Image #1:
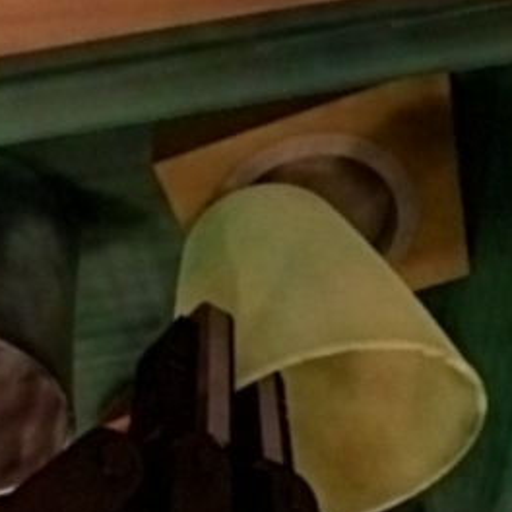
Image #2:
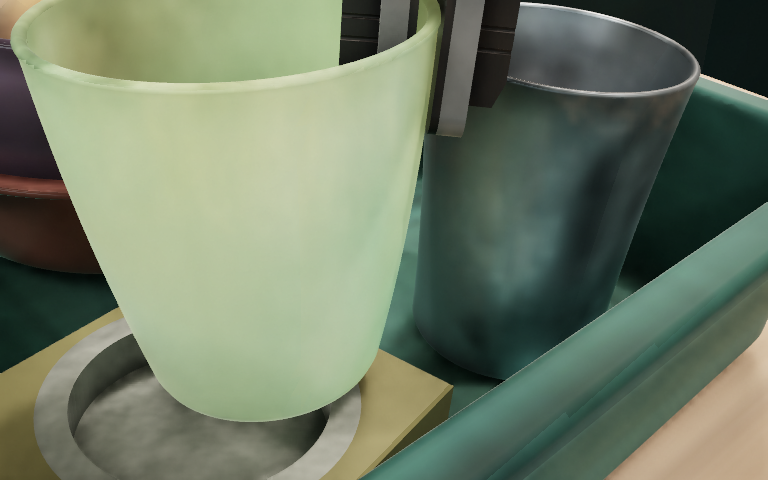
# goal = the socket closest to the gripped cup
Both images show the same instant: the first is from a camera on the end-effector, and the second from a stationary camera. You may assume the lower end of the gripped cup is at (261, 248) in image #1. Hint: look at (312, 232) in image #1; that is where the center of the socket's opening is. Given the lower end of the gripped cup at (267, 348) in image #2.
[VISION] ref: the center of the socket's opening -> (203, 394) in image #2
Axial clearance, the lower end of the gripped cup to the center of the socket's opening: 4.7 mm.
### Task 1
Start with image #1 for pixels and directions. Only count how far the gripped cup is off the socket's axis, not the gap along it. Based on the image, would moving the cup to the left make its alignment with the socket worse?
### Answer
Yes
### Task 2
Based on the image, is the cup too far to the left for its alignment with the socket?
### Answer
Yes
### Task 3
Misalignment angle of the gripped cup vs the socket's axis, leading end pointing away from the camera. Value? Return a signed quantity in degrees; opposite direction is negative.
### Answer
-5
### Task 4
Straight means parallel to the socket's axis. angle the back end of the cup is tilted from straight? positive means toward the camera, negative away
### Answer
-5°
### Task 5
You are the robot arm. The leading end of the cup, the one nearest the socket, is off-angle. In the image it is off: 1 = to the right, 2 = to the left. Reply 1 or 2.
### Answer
2
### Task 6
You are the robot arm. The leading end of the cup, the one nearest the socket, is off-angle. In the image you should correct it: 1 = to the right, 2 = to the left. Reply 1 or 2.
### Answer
1
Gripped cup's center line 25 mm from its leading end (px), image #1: (277, 297)
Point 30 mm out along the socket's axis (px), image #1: (330, 287)
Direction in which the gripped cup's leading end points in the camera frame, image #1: [-0.16, -0.68, 0.71]
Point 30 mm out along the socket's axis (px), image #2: (201, 287)
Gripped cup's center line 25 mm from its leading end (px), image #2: (258, 261)
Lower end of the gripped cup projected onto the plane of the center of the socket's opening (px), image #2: (267, 363)
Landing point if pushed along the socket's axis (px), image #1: (259, 240)
